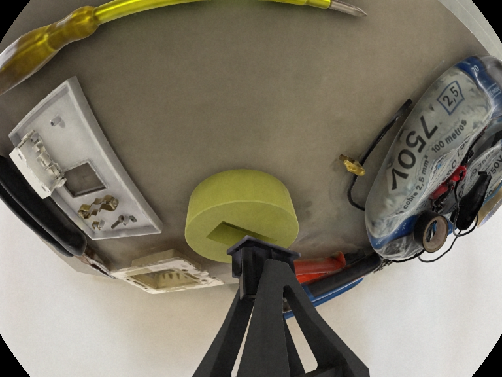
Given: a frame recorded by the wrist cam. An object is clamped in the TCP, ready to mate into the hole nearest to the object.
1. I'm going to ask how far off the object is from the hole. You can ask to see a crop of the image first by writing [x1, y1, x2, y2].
[170, 120, 390, 340]
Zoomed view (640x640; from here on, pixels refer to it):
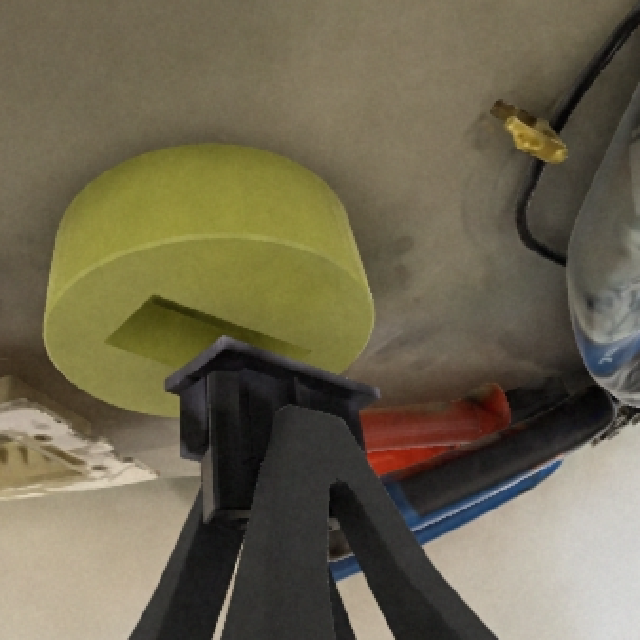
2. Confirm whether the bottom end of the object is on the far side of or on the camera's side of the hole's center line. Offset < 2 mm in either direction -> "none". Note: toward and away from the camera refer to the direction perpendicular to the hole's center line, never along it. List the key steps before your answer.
Leading end at (277, 386), hole at (210, 349)
Gap along the axis ≈ 16.3 mm
Pushed straight in, it lands at (266, 317)
Its miss has a component of 25.2 px towards the camera
Scale that way ≈ 2.51 px/mm
Offset = 25.2 / 2.51 = 10.0 mm
Answer: camera's side
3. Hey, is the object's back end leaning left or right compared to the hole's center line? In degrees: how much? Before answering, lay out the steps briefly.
Leading end at (277, 386)
10 mm back along its center line: (283, 432)
If it were straight, that would be at (284, 432)
The difference has a component of 0.6 px left
At about 5.44 px/mm, that's 0.6 / 5.44 = 0.1 mm
Its back end leans asin(0.1 / 10) = 1° that way, so its leading end points right
Answer: 1° left
